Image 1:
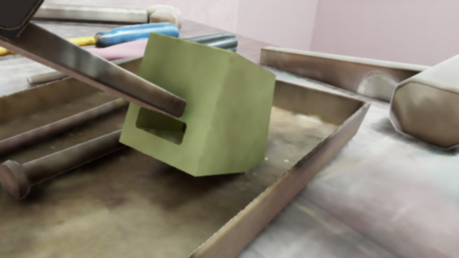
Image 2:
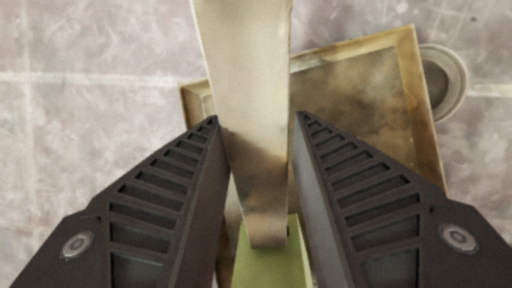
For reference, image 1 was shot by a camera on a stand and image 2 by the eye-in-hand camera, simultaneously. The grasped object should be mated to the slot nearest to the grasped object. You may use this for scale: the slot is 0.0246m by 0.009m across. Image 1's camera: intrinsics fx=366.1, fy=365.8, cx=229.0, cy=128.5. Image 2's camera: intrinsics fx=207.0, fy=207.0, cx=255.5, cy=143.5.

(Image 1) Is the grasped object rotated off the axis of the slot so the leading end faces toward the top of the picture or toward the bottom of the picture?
Down
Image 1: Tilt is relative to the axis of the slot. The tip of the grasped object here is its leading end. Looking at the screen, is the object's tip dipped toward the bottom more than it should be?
Yes
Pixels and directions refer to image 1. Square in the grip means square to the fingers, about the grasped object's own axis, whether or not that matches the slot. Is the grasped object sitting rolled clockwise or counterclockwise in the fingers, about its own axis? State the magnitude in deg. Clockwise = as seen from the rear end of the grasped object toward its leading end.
Counterclockwise, 1°
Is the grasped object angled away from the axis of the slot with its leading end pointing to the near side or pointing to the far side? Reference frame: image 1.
Near side
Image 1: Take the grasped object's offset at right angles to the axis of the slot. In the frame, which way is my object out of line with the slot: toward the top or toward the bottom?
top
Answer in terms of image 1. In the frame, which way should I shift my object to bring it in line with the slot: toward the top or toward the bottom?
bottom
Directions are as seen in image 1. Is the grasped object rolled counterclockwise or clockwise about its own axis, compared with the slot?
Counterclockwise
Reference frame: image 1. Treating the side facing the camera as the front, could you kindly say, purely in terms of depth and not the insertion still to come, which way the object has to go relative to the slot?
Toward the back
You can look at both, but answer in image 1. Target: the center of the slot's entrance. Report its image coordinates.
[159, 125]
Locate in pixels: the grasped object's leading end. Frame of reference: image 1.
[165, 104]
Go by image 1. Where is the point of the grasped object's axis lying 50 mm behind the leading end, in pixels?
[41, 47]
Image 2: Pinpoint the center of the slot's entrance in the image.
[270, 232]
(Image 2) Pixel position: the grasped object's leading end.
[268, 242]
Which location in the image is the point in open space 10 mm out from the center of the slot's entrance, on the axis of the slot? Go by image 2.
[266, 222]
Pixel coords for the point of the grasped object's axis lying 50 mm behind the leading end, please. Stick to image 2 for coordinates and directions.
[262, 189]
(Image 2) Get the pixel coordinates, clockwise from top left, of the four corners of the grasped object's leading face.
[250, 238], [285, 236], [286, 247], [250, 249]
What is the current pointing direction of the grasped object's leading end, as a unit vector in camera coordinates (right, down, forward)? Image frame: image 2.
[0.09, 0.79, 0.61]
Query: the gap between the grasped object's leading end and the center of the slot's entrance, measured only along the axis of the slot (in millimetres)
2 mm
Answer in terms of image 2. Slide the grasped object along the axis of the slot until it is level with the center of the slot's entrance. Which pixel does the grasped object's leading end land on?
[268, 244]
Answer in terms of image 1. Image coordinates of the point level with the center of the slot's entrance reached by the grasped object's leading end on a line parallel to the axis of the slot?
[167, 105]
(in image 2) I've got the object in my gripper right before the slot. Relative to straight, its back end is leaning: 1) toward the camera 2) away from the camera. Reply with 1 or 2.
1
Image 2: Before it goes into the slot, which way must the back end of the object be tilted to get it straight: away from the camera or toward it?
The back end must be tilted 12° away from the camera.
